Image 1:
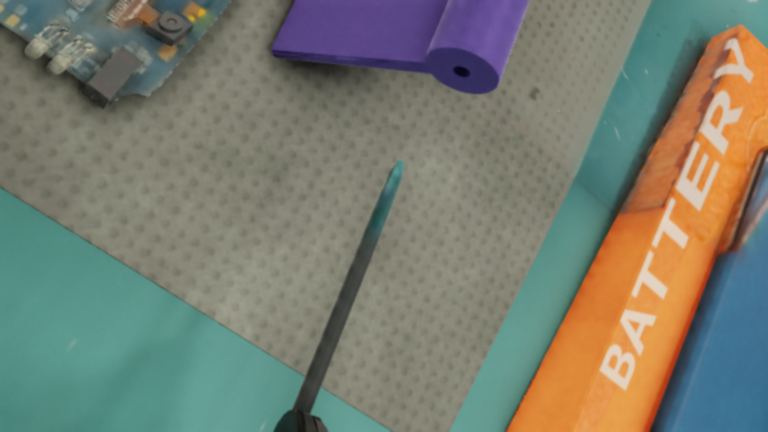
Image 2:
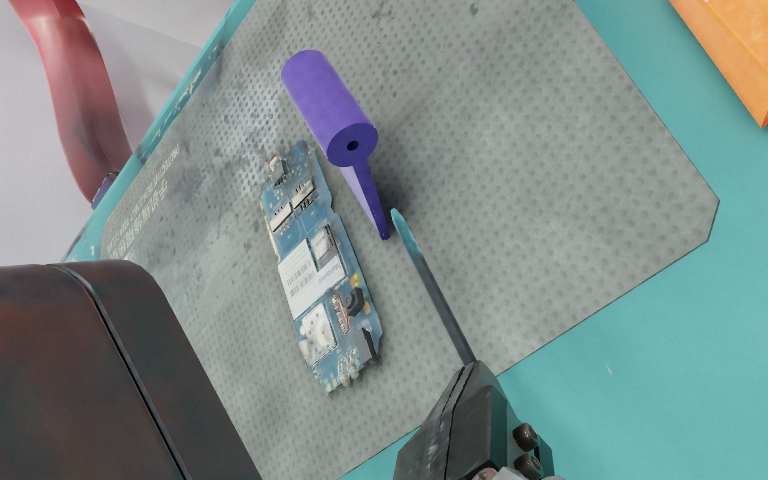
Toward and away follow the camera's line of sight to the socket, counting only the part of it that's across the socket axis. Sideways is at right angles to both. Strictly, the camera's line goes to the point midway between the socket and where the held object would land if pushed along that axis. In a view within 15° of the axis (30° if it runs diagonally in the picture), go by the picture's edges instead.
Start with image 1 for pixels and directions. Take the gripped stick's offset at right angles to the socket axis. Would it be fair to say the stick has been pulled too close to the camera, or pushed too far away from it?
pushed
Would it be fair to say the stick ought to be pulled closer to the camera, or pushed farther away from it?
pulled
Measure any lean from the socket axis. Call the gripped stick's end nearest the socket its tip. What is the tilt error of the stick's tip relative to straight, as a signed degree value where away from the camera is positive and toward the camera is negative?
+6°
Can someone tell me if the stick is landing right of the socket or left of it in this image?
It's landing left of it.
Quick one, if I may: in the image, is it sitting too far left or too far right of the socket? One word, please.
left
